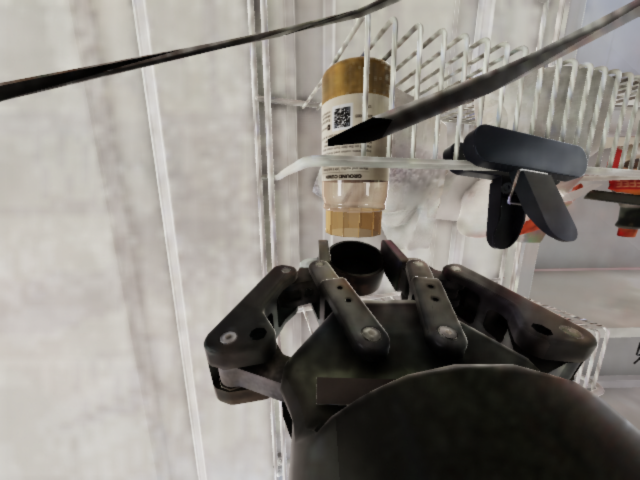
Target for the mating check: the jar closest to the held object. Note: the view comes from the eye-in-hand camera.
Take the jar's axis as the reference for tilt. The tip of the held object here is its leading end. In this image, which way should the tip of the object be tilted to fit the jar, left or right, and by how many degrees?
Left, 5 degrees
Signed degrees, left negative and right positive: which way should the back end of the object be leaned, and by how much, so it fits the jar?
+5°
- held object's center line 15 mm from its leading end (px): (353, 272)
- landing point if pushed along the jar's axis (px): (356, 231)
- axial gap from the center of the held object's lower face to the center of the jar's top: 18.7 mm
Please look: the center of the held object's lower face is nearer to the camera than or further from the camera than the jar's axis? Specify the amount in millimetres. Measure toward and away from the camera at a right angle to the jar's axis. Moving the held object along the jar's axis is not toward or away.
Hard to tell from this view: somewhere between 11.0 mm nearer and 7.0 mm further. A closer look or another angle would help.
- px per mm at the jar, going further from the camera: 0.2
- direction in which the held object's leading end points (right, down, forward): [0.03, -0.84, -0.53]
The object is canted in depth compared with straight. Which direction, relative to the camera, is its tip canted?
Toward the camera
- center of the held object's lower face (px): (355, 256)
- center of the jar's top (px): (353, 232)
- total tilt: 20°
